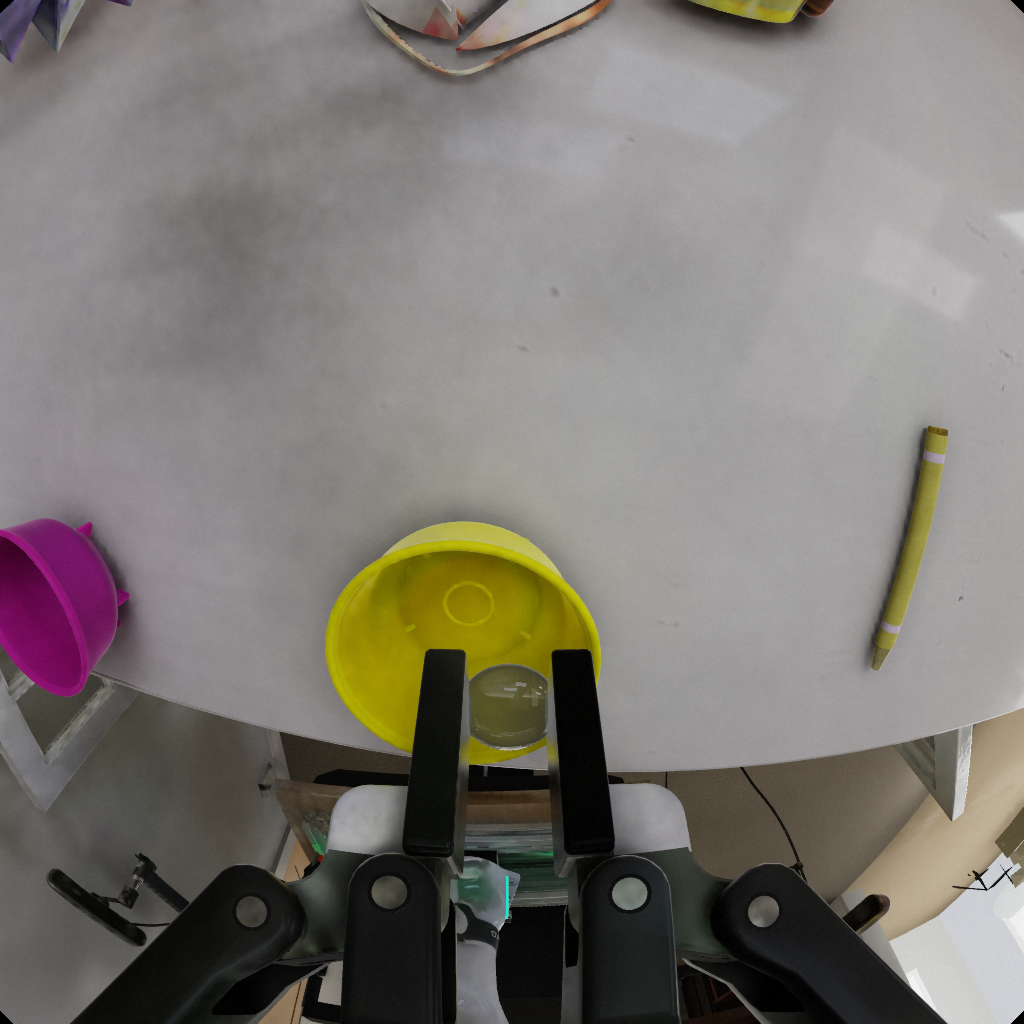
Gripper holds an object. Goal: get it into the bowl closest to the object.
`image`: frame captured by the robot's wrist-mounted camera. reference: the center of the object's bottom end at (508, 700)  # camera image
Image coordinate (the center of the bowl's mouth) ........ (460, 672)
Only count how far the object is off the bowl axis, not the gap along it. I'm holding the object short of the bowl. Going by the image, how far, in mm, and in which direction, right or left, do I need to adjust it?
10.1 mm, left
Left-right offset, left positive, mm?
-10.1 mm
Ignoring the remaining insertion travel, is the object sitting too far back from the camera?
Yes.
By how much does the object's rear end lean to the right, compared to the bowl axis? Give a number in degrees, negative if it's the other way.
-1
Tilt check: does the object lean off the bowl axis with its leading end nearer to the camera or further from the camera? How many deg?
Further, 10°
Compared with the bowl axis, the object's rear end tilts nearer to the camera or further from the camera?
Nearer
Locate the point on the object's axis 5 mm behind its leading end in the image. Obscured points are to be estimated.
(508, 713)
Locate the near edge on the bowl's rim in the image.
(462, 551)
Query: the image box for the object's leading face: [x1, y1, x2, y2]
[462, 660, 554, 737]
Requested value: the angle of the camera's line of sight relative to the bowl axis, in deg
38°
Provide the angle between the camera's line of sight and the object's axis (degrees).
30°
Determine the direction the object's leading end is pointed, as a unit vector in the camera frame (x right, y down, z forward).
[-0.02, -0.14, 0.99]
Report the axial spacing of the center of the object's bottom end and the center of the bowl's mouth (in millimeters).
6.2 mm
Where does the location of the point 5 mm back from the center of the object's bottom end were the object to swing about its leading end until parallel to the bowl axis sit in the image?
(509, 717)
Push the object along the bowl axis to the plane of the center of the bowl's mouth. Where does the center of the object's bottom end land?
(508, 682)
